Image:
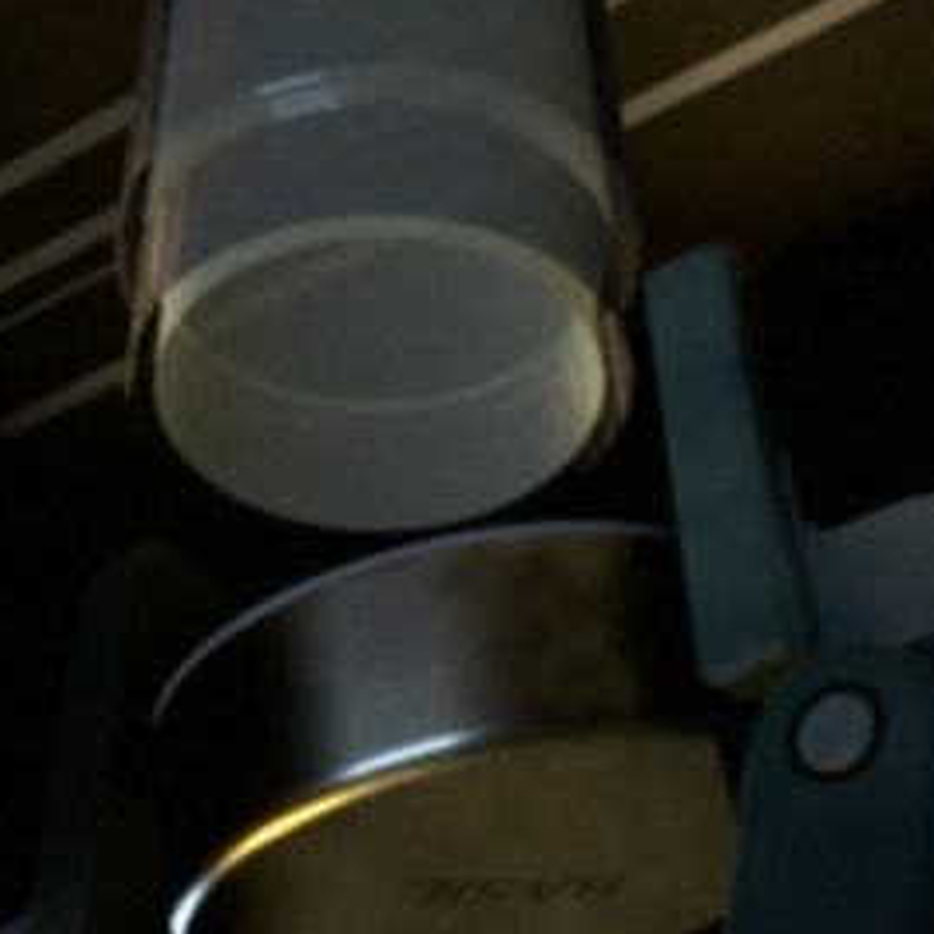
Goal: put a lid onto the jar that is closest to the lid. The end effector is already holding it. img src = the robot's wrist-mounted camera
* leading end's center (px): (471, 683)
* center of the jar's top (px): (379, 277)
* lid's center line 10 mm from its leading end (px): (500, 828)
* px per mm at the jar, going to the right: 12.0
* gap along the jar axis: 35.5 mm
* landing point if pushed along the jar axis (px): (454, 299)
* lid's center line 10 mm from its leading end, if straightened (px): (477, 821)
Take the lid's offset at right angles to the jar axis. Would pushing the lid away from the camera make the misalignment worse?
Yes
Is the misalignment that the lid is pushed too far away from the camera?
Yes
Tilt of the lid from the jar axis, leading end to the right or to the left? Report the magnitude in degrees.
9 deg left
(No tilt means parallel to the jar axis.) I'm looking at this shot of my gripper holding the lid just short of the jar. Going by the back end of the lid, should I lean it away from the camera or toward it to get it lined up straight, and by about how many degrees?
Toward the camera, 8°
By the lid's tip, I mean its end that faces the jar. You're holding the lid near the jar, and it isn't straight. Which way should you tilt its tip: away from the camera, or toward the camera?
away
